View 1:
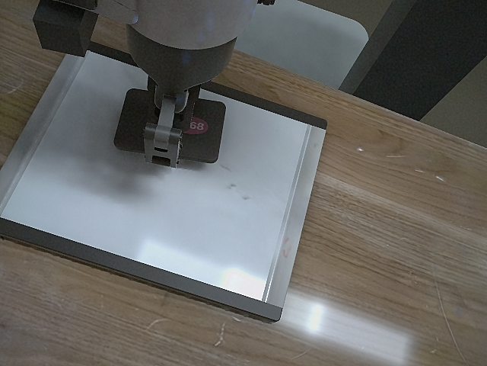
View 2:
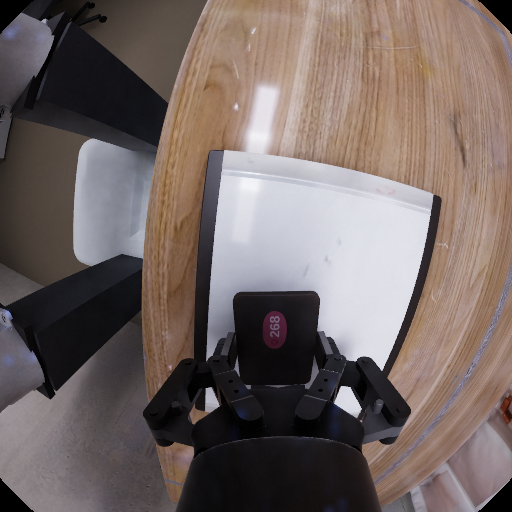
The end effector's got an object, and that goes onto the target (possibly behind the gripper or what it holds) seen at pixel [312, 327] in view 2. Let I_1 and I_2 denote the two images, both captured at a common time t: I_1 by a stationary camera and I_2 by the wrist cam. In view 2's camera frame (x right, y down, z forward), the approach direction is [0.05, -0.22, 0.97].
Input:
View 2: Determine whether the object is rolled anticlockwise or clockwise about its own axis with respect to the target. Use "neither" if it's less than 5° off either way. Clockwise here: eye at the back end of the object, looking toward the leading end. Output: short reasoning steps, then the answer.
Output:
Across its leading end, its midline runs from (237, 342) to (314, 341)
Matched to the target, that would run from (237, 337) to (313, 345)
So it's rolled about 9° anticlockwise
So: Anticlockwise

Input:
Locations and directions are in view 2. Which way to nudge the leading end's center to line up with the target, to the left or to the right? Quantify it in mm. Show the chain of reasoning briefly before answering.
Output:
Leading end at (276, 342), target at (312, 327)
Gap along the axis ≈ 16.1 mm
Pushed straight on, it lands at (275, 332)
Its miss has a component of 37.7 px to the left
Scale that way ≈ 1.11 px/mm
Offset = 37.7 / 1.11 = 34.0 mm
So: 34.0 mm right

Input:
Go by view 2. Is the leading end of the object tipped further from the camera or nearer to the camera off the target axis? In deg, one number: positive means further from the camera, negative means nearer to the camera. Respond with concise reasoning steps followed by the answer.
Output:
If it were straight, the object would be seen about 34° from end-on
It's seen about 38° from end-on
Its back end leans 38 - 34 = 4° further from the camera, so its leading end points nearer to the camera
So: -4

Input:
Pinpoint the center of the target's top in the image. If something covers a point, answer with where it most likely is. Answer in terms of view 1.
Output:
(168, 166)

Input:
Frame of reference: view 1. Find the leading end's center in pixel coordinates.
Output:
(171, 126)

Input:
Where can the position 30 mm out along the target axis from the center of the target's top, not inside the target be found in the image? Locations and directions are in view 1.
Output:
(168, 152)

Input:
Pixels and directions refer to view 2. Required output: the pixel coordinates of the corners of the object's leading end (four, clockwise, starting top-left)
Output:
(232, 290), (319, 289), (309, 379), (241, 380)

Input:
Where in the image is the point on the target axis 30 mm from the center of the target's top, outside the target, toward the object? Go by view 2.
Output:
(319, 346)

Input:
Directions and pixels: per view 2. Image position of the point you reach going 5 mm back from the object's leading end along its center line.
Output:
(276, 346)

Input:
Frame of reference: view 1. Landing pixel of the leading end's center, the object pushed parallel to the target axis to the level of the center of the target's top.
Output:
(171, 134)

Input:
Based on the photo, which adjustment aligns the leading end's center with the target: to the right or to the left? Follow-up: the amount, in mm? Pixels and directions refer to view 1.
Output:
2.5 mm left

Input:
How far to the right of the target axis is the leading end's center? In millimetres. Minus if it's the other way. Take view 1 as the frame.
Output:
+2.5
